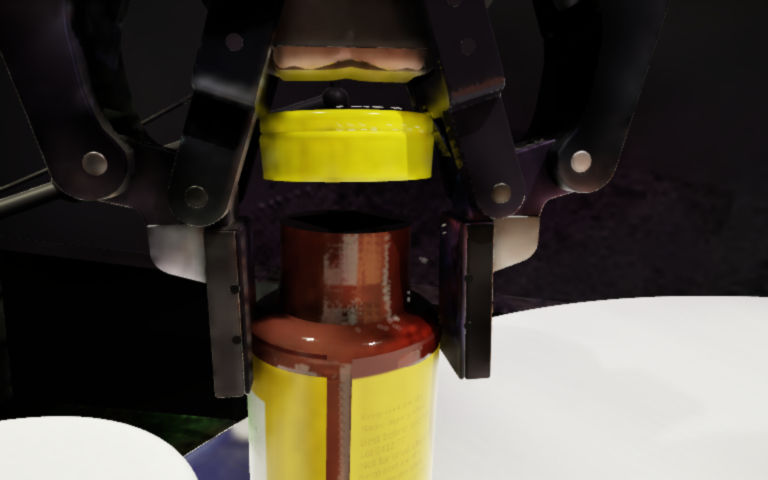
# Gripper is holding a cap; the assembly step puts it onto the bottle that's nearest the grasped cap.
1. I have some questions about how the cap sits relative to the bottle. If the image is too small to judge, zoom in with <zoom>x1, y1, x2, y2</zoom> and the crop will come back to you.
<zoom>230, 60, 470, 300</zoom>
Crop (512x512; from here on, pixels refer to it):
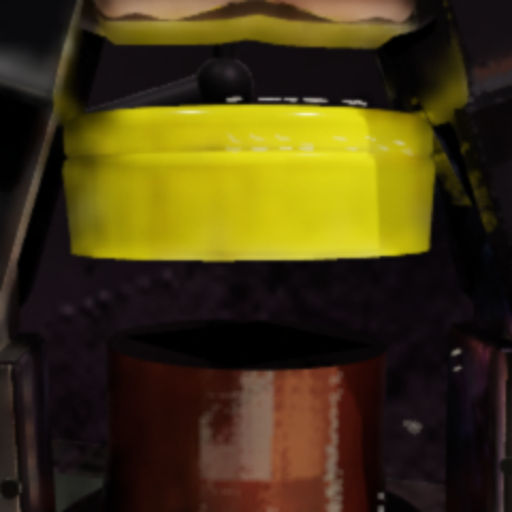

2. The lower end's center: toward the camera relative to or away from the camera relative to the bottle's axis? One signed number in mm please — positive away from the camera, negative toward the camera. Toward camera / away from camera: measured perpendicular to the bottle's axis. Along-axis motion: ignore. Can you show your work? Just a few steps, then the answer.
Lower end at (252, 249), bottle at (248, 341)
Gap along the axis ≈ 10.8 mm
Pushed straight on, it lands at (251, 344)
Its miss has a component of 2.8 px toward the camera
Scale that way ≈ 1.59 px/mm
Offset = 2.8 / 1.59 = 1.8 mm
Answer: -1.8

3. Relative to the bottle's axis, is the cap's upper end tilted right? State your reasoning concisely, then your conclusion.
Lower end at (252, 249)
10 mm back along its center line: (250, 158)
If it were straight, that would be at (254, 158)
The difference has a component of 3.2 px left
At about 9.11 px/mm, that's 3.2 / 9.11 = 0.4 mm
Its upper end leans asin(0.4 / 10) = 2° that way, so its lower end points right
Answer: No

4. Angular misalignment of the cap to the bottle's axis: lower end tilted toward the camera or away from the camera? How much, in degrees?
Toward, 2°
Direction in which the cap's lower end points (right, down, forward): [0.01, 0.98, 0.18]
